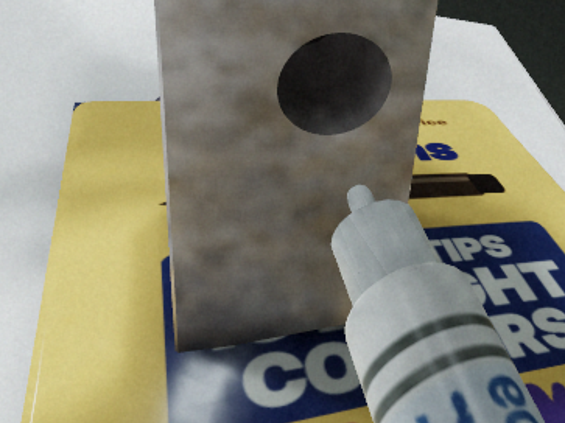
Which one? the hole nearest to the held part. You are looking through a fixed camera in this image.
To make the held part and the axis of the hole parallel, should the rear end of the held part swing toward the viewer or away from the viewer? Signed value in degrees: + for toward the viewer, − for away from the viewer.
9
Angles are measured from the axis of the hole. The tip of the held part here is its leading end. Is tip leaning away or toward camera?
toward
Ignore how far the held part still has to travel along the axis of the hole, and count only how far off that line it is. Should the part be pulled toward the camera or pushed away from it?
pushed
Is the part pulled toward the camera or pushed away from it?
pulled
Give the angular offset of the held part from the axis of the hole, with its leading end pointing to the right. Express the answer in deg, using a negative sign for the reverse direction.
-1
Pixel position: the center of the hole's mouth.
(336, 85)
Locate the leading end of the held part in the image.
(355, 188)
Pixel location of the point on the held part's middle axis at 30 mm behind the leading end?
(443, 391)
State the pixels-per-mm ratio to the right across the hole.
5.5
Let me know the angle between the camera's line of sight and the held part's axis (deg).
50°
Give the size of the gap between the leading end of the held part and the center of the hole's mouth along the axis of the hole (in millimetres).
30 mm
